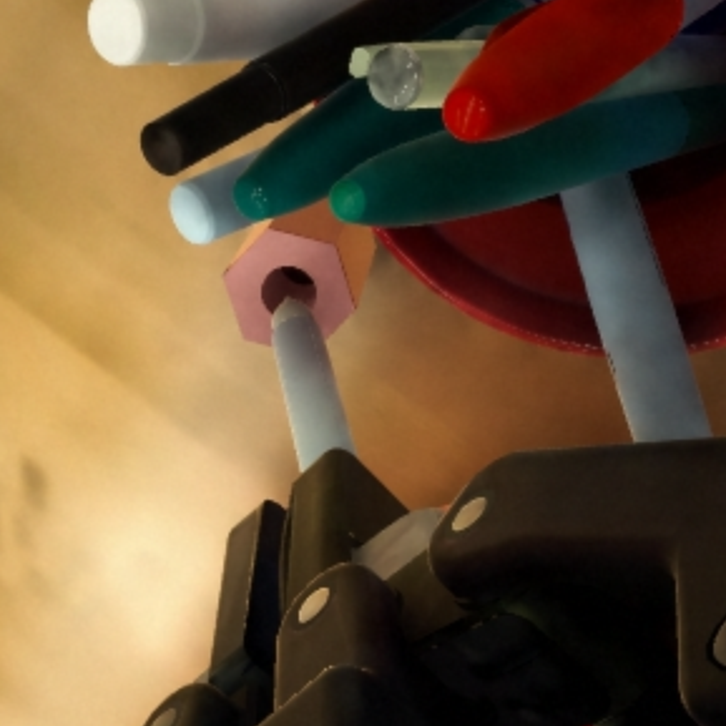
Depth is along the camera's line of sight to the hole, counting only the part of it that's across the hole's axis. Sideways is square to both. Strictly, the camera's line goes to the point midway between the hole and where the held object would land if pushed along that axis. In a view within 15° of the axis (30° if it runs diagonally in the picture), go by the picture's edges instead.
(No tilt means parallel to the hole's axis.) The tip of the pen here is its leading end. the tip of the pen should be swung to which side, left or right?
right
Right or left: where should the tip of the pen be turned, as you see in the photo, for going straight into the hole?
right
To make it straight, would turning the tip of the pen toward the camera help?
No
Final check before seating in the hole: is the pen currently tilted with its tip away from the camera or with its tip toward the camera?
It is tilted with its tip 5° toward the camera.
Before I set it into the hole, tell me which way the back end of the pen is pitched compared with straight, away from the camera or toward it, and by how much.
Away from the camera by 5°
